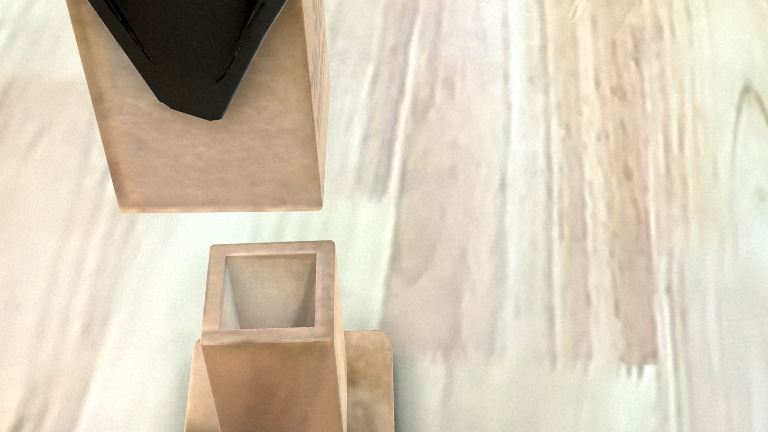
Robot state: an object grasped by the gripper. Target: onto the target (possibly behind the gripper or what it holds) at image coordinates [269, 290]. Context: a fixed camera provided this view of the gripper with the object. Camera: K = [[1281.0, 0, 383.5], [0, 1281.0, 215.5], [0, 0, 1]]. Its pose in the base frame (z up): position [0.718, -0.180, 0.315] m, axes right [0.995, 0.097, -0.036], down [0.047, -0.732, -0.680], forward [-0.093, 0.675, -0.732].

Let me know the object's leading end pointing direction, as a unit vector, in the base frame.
[0.00, -0.01, -1.00]

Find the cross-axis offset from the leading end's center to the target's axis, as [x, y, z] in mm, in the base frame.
[7.7, -13.9, 0.0]

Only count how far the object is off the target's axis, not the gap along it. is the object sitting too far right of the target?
no

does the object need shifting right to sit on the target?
yes

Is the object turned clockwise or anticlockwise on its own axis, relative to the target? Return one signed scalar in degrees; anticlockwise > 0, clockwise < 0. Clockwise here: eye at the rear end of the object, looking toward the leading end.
-1

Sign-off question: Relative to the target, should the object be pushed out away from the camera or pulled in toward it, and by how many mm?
In toward the camera, 15.6 mm

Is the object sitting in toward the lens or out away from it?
out

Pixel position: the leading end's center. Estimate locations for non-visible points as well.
(230, 145)

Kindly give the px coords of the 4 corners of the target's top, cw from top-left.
(208, 242), (336, 237), (334, 341), (197, 346)

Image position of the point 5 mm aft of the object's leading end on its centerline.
(227, 128)

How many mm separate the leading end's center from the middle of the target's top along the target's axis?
33.6 mm

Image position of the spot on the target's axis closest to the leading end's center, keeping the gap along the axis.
(253, 191)

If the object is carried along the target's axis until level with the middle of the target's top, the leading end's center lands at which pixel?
(247, 244)
